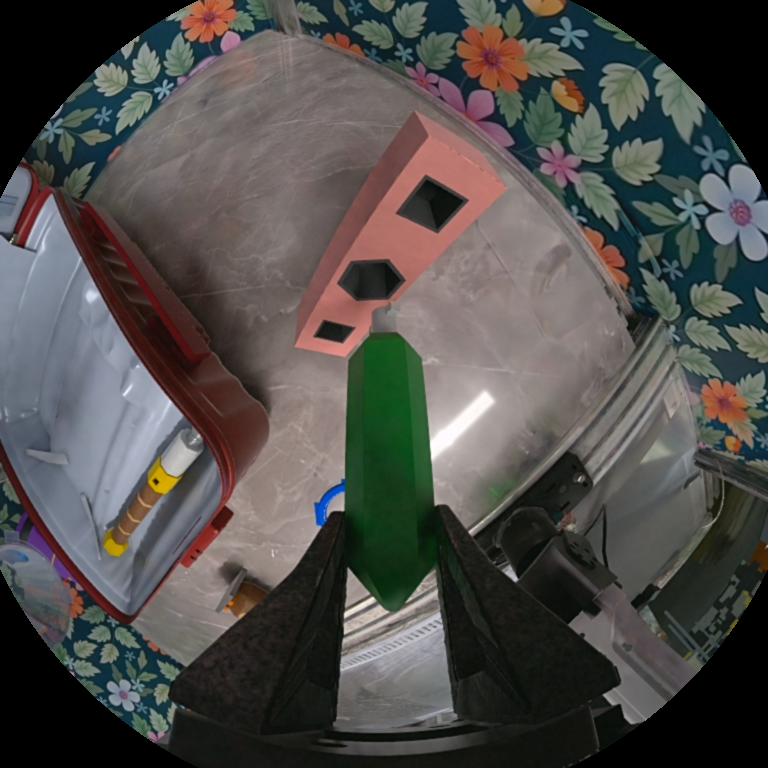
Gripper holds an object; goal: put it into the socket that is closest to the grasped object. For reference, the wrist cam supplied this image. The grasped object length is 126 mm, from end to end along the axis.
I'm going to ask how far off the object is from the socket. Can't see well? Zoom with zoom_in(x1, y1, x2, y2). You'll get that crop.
zoom_in(150, 220, 590, 660)
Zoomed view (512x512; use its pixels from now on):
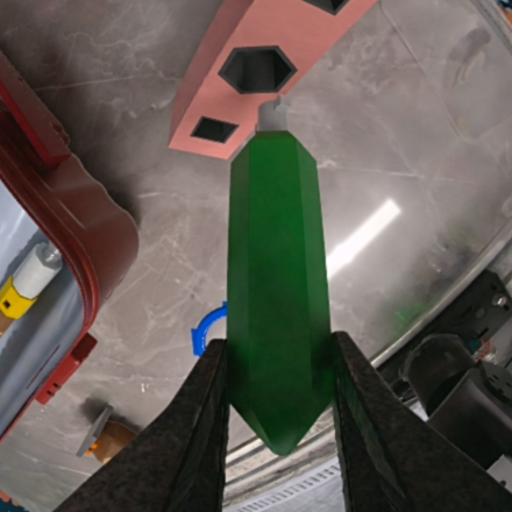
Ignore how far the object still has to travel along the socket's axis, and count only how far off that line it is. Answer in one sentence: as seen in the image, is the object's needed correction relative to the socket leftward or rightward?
Its needed correction is leftward.
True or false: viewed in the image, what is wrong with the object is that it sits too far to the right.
True
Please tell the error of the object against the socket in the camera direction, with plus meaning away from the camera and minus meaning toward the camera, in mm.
-2 mm
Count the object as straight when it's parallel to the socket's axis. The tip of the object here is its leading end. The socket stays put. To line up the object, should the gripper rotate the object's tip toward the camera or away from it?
Rotate the tip 6° toward the camera.
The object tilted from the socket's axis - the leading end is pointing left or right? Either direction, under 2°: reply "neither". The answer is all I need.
neither
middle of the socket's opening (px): [257, 71]
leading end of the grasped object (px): [271, 109]
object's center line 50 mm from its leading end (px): [275, 220]
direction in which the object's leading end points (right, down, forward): [-0.02, -0.88, 0.48]
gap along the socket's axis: 24 mm
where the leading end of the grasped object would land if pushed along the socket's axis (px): [269, 67]
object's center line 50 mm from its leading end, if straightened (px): [278, 225]
